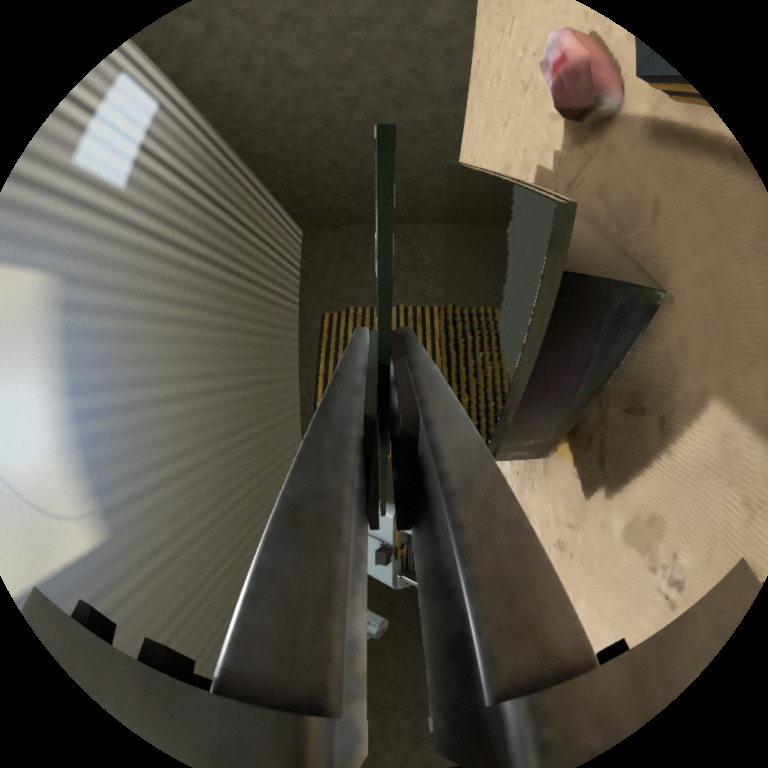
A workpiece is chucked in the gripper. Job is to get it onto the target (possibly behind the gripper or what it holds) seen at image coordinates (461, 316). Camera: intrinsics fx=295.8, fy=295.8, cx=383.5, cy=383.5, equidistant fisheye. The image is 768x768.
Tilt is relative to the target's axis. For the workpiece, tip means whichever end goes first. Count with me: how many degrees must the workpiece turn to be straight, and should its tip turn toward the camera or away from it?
5 degrees, toward the camera.

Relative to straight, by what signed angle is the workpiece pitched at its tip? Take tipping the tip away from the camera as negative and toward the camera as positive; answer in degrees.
-5°

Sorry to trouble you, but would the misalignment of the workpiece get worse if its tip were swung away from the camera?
Yes

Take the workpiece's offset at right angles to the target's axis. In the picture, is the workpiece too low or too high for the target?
It's too high in the picture.

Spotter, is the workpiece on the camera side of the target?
Yes

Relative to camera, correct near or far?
Far

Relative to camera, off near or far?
Near
